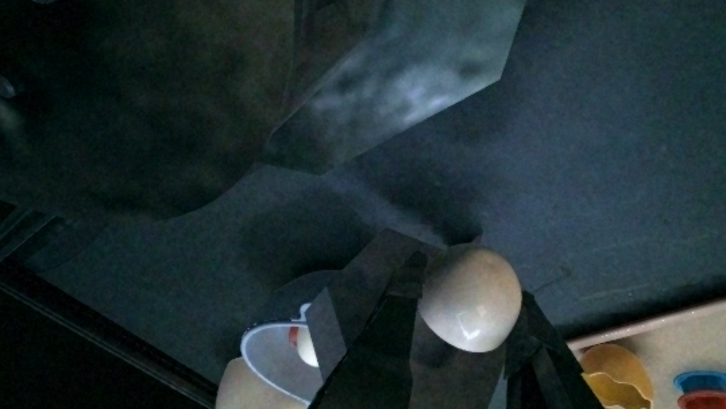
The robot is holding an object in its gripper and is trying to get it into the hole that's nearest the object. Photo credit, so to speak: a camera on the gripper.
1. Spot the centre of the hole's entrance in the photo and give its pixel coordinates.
(425, 318)
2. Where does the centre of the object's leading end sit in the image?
(461, 305)
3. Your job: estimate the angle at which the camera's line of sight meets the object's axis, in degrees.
42°
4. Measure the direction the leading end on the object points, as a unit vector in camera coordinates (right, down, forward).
[-0.28, 0.76, 0.59]
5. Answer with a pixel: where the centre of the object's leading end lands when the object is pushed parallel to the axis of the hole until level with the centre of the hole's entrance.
(435, 323)
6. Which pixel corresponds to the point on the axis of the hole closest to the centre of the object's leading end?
(451, 299)
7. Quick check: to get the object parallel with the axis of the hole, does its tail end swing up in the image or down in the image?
down
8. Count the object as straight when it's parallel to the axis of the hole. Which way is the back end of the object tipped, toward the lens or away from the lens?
Toward the lens
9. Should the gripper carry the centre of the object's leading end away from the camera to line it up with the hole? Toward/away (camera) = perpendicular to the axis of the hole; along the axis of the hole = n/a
no
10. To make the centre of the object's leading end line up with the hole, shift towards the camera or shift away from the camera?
towards
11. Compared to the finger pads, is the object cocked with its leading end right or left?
right
